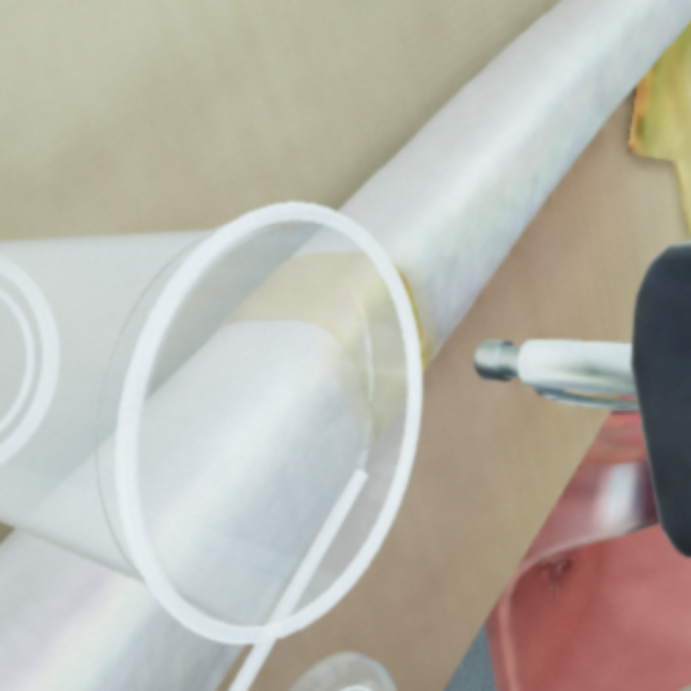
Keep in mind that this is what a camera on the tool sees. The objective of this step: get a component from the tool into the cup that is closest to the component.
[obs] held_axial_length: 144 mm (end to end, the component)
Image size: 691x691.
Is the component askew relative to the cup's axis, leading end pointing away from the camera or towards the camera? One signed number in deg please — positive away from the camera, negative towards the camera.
9
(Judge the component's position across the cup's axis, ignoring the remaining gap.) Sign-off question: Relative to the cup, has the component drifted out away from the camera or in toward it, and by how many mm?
Out away from the camera, 8.1 mm
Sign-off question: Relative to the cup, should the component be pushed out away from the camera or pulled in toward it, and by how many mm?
In toward the camera, 8.1 mm
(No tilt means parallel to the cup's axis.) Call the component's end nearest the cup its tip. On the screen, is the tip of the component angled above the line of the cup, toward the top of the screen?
No
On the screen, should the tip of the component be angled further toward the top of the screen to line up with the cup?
Yes
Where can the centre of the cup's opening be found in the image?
(302, 425)
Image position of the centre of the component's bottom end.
(484, 359)
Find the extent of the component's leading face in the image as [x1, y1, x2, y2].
[471, 339, 497, 380]
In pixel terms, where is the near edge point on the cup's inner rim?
(146, 411)
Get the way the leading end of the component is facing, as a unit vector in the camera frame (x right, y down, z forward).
[-0.82, -0.05, 0.57]
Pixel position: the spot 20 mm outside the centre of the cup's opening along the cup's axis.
(379, 438)
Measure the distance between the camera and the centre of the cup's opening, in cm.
23.2 cm
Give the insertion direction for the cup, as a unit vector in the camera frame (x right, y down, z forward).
[-0.89, -0.11, 0.44]
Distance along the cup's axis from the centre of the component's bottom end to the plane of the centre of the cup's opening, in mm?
37.0 mm
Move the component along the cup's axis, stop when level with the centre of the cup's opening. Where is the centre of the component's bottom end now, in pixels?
(339, 341)
